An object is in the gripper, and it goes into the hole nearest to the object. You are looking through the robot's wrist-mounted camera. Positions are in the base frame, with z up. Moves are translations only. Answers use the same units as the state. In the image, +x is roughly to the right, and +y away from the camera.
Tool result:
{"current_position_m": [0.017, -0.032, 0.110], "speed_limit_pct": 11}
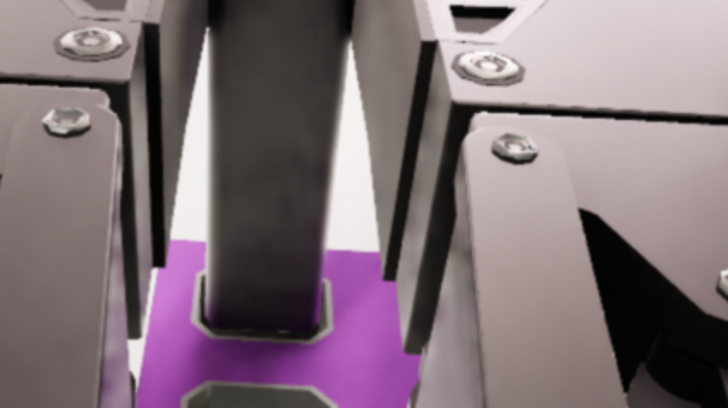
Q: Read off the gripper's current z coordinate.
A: 0.110 m
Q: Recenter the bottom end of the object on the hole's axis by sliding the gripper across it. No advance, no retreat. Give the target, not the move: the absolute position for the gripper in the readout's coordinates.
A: [0.017, -0.027, 0.110]
